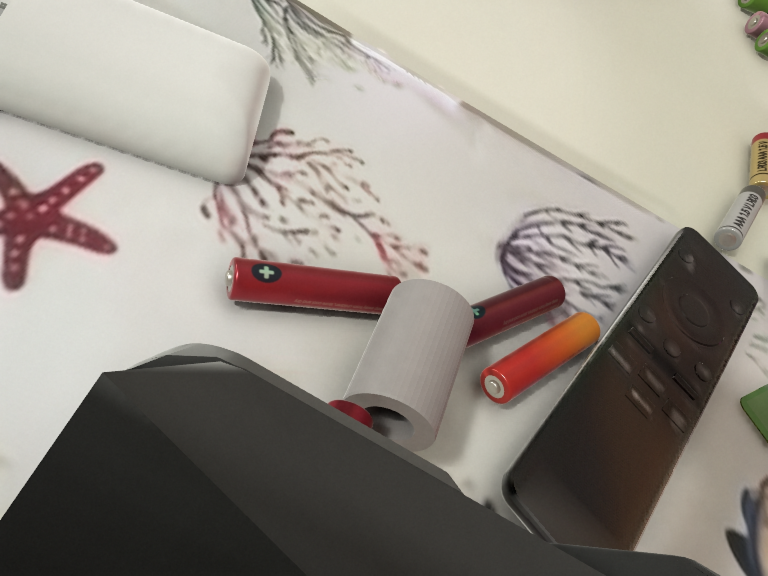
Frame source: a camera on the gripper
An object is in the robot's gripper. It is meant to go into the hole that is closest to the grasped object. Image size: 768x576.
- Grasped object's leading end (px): (352, 408)
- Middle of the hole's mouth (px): (387, 423)
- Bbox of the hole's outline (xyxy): [360, 406, 414, 440]
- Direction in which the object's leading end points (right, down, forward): [0.32, -0.71, 0.62]
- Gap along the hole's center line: 0.0021 m
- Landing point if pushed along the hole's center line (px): (356, 399)
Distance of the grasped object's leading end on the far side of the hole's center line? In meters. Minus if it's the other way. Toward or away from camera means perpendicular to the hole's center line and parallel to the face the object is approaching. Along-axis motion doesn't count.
-0.0040
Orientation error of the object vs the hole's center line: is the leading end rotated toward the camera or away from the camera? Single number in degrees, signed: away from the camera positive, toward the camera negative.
-1
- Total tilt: 1 degree
